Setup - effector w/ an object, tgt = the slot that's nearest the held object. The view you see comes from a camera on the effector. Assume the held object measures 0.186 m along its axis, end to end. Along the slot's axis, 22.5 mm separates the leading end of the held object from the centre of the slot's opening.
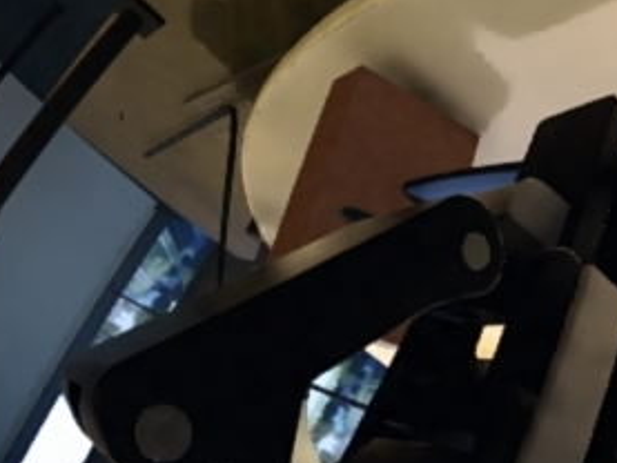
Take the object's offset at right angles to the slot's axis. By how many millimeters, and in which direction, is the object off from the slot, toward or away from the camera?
2.5 mm away from the camera
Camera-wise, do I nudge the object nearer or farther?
nearer
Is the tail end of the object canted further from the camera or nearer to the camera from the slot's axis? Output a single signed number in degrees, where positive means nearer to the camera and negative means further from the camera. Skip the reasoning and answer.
0
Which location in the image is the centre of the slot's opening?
[372, 225]
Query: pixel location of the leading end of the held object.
[416, 200]
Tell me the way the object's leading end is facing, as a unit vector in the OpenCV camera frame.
[-0.59, 0.15, 0.79]
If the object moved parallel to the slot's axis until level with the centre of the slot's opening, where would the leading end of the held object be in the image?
[376, 207]
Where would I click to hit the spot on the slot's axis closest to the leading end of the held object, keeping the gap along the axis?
[412, 220]
